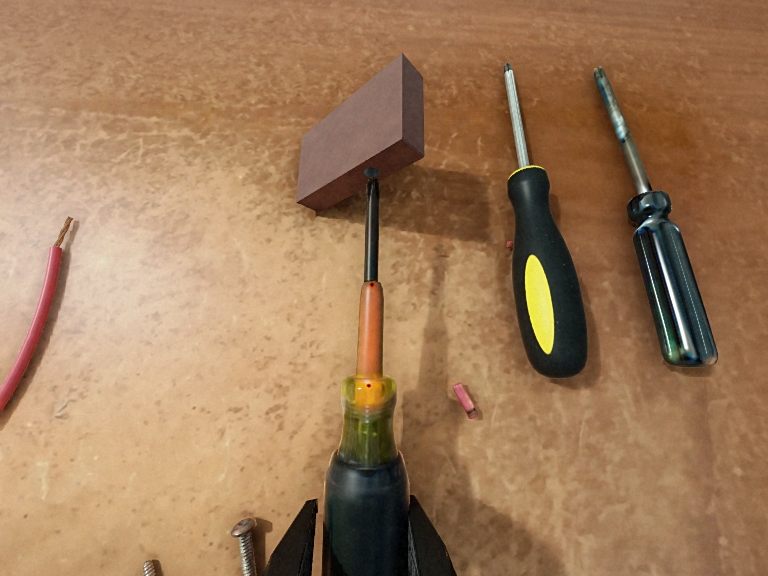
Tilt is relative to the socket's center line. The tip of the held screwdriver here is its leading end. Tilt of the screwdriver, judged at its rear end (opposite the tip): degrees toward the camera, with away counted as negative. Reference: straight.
-6°
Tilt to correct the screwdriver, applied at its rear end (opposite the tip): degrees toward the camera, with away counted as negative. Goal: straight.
6°
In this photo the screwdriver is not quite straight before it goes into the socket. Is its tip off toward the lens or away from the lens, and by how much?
Toward the lens, 6°
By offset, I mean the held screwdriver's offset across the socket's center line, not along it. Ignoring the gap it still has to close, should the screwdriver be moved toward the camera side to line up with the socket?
No
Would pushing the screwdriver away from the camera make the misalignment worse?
No
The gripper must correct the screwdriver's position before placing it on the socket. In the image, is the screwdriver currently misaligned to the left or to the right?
To the right
